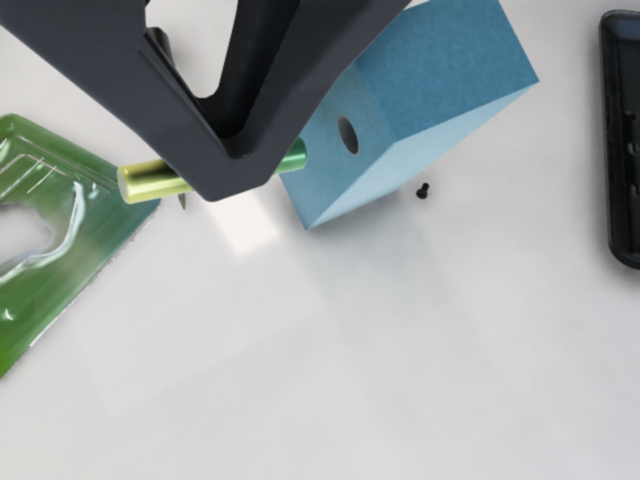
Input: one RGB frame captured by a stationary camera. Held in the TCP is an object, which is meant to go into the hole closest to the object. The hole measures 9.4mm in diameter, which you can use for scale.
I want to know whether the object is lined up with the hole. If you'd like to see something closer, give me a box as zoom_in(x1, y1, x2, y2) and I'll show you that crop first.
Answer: zoom_in(260, 100, 370, 210)
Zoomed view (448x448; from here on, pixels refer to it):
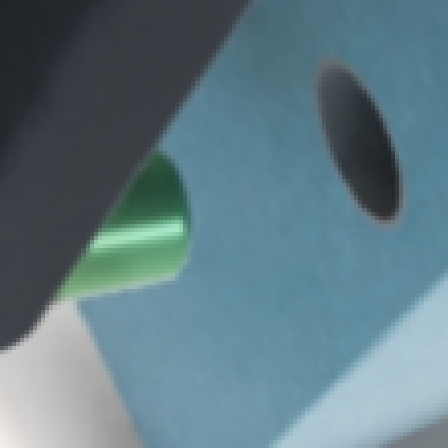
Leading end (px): (174, 208)
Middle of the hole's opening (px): (359, 143)
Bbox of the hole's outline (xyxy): [319, 65, 400, 220]
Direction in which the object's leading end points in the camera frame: [0.86, -0.23, 0.46]
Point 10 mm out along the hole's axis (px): (205, 206)
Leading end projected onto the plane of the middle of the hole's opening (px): (355, 134)
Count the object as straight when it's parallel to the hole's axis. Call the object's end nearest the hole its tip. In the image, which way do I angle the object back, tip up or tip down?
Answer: Tip up
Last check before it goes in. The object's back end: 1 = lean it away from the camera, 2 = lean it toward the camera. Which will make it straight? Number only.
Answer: 1
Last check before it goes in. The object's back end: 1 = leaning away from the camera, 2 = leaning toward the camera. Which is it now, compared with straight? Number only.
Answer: 2
